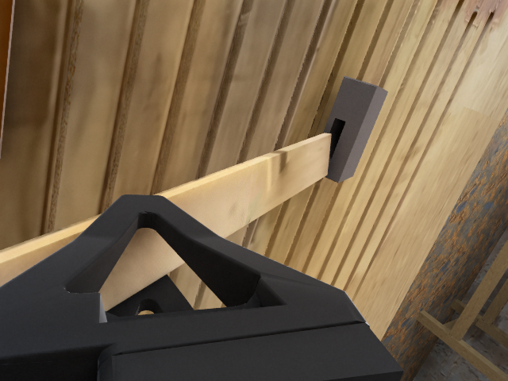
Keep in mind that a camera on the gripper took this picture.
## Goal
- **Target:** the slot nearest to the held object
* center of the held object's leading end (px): (325,154)
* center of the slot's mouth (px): (332,141)
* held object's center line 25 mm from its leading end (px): (311,161)
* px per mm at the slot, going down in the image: 1.4
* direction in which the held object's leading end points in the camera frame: [0.55, -0.27, 0.79]
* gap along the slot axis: 3.9 mm
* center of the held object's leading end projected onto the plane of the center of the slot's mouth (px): (327,153)
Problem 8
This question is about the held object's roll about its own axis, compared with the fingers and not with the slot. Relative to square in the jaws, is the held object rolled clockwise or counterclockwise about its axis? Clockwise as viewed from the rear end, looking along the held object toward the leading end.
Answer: counterclockwise
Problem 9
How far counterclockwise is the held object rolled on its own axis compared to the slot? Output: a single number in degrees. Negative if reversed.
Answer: 14
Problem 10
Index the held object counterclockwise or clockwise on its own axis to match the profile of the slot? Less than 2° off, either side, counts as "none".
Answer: clockwise
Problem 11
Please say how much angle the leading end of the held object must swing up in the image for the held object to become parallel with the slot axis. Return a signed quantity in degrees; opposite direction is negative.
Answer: -7
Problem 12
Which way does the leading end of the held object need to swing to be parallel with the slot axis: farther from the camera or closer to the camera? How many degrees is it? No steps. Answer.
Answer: 6° farther
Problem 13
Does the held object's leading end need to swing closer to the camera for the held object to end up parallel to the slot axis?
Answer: no
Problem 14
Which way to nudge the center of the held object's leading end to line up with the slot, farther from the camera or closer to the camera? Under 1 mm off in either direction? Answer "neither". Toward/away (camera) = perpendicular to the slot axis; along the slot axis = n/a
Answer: closer
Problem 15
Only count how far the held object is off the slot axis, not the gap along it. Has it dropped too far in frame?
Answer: Yes
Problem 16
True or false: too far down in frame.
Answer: True
